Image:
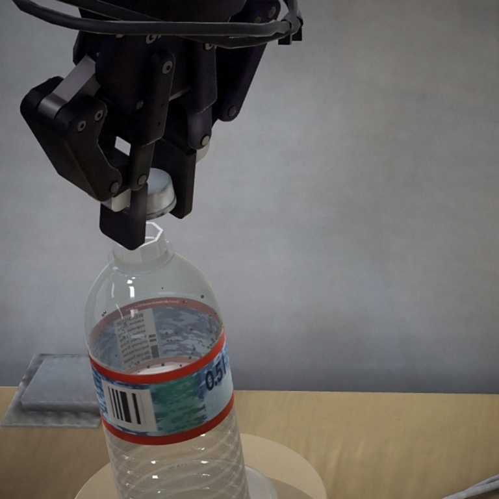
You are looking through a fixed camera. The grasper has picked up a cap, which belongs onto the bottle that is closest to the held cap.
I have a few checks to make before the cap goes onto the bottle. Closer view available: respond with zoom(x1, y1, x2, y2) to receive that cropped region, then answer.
zoom(90, 180, 220, 310)
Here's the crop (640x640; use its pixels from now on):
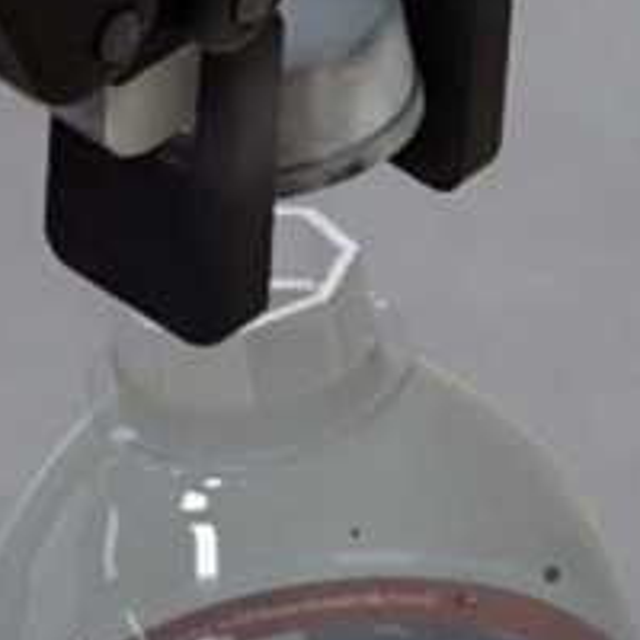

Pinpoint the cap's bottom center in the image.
(268, 125)

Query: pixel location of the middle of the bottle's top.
(232, 268)

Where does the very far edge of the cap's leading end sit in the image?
(255, 51)

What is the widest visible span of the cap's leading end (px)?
315 px

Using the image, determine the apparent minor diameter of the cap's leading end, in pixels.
151 px

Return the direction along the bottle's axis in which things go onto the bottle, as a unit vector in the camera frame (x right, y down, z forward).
[0.12, 0.85, 0.52]

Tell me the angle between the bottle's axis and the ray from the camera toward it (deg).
60 deg

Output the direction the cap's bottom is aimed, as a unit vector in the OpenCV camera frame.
[0.12, 0.85, 0.51]

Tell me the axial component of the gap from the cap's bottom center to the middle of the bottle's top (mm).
14 mm

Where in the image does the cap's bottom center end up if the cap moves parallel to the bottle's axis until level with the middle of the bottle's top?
(290, 252)

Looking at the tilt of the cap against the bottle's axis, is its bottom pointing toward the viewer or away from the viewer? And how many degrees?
Toward, 1 deg

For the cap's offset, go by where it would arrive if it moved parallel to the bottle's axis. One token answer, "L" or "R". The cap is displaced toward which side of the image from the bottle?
R

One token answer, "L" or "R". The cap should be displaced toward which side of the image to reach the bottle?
L

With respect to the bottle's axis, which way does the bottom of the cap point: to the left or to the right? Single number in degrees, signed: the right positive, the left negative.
0

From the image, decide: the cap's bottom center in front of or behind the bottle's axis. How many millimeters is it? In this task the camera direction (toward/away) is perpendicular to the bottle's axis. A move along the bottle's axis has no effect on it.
Behind, 1 mm

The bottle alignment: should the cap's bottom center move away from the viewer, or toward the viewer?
Toward
